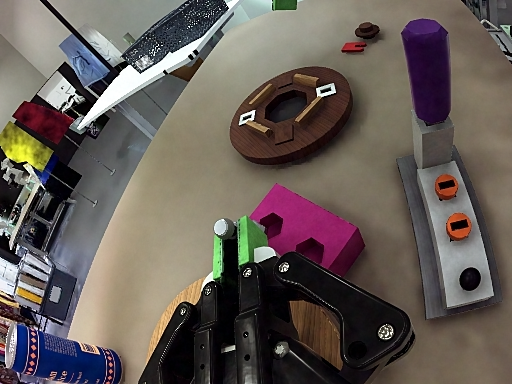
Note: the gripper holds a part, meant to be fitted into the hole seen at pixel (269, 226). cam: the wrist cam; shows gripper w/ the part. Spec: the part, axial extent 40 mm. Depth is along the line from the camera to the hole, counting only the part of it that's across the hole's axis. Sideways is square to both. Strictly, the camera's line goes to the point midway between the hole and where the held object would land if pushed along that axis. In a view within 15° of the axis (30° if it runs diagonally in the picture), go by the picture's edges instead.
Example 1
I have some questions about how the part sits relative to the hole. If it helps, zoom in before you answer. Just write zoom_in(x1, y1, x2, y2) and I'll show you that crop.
zoom_in(180, 170, 310, 300)
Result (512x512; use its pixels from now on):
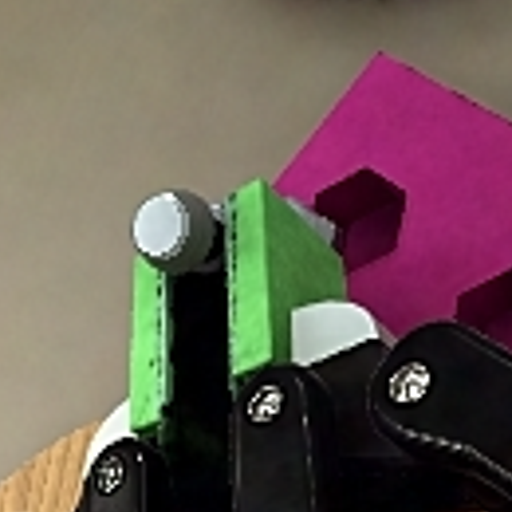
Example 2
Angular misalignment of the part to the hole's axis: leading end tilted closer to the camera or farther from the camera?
farther
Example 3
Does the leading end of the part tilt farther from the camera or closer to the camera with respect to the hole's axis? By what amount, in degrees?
12° farther
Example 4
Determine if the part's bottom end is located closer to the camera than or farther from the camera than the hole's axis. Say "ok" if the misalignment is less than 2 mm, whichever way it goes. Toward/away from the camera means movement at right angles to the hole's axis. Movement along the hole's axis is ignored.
closer
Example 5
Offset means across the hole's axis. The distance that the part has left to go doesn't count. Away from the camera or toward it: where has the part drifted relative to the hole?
Toward it
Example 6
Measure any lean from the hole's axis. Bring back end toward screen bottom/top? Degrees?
Toward screen top, 10°
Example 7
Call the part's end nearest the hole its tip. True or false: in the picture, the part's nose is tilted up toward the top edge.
True
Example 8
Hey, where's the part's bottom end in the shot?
(294, 262)
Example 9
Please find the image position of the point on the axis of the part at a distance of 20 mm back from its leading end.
(233, 247)
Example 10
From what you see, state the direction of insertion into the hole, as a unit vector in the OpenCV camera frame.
[0.49, 0.51, 0.71]
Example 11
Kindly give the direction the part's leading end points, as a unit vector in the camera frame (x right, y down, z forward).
[0.46, 0.27, 0.85]
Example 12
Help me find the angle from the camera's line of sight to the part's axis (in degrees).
29
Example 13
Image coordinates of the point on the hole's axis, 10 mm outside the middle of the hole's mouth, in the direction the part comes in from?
(329, 198)
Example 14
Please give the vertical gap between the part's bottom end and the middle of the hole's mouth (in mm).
16.4
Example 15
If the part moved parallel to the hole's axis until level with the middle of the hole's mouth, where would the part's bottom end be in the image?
(338, 296)
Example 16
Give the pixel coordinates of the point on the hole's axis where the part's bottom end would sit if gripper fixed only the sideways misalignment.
(312, 182)
